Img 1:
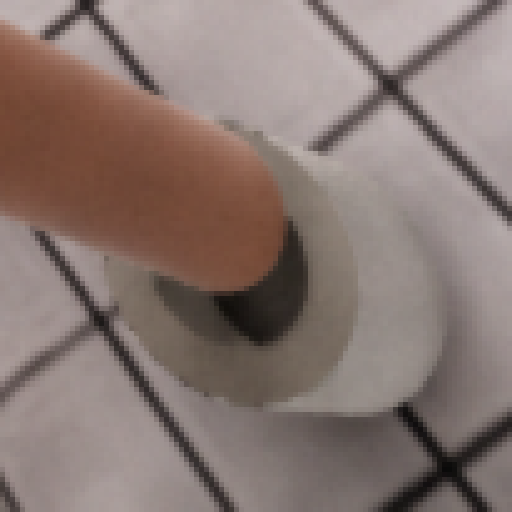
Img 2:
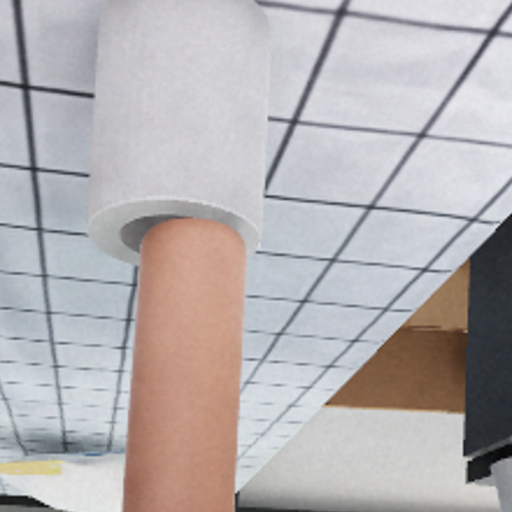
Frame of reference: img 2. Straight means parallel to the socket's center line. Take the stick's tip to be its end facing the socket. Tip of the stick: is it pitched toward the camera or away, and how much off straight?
Away, 6°
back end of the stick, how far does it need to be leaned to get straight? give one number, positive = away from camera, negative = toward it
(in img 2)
+6°
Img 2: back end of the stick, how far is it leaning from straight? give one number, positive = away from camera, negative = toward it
-6°
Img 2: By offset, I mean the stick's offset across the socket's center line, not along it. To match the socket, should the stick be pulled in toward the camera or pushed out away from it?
Pushed out
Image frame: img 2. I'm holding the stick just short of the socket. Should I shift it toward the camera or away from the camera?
I should shift it away from the camera.
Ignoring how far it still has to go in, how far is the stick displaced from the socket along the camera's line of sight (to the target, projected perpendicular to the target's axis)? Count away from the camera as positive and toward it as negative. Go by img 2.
-5.0 mm
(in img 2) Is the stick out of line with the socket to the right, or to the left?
right
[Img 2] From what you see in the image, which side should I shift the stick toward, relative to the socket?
The left
